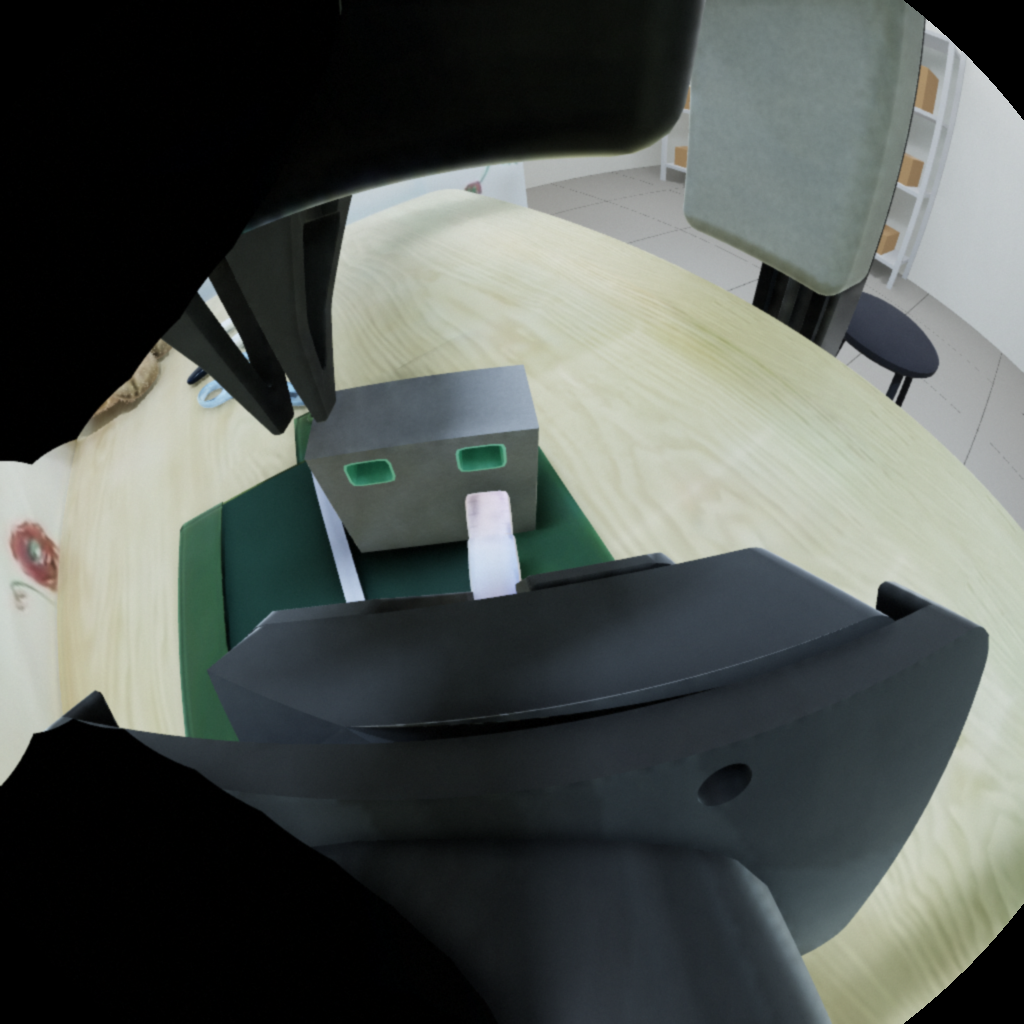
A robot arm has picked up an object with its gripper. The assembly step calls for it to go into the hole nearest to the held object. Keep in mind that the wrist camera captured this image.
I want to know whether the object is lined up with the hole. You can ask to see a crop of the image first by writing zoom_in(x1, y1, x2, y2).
zoom_in(350, 400, 600, 650)
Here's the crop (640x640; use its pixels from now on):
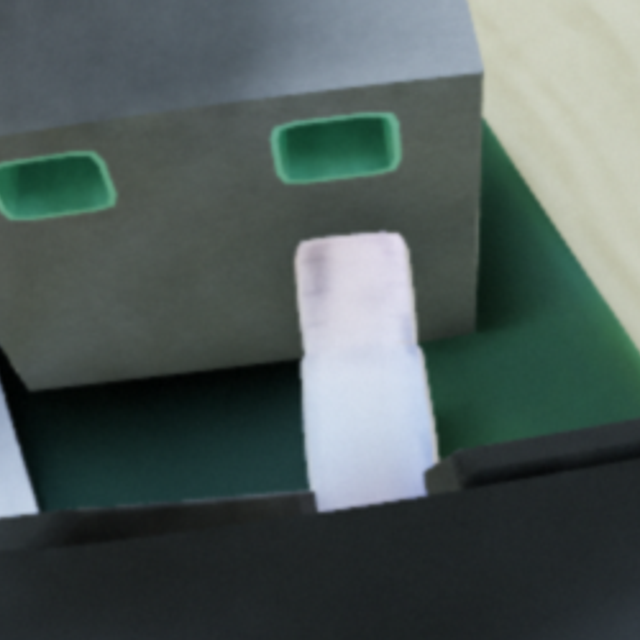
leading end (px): [350, 249]
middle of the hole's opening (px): [336, 148]
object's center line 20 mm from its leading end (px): [363, 371]
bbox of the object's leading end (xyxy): [294, 222, 403, 274]
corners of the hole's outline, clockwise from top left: [275, 127], [391, 113], [394, 169], [285, 182]
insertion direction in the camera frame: [-0.13, -0.83, 0.55]
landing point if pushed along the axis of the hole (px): [340, 168]
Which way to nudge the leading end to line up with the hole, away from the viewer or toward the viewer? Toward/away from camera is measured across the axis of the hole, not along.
toward
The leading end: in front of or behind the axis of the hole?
behind
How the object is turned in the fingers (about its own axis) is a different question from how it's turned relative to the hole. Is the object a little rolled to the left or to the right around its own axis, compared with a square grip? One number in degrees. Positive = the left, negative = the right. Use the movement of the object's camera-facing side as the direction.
-6
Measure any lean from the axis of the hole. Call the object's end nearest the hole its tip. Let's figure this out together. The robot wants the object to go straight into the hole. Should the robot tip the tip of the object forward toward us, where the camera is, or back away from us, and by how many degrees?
Forward toward us, 6 degrees.
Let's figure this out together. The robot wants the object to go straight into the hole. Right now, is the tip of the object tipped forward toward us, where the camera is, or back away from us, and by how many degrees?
Back away from us, 6 degrees.
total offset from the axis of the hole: 4.3 mm
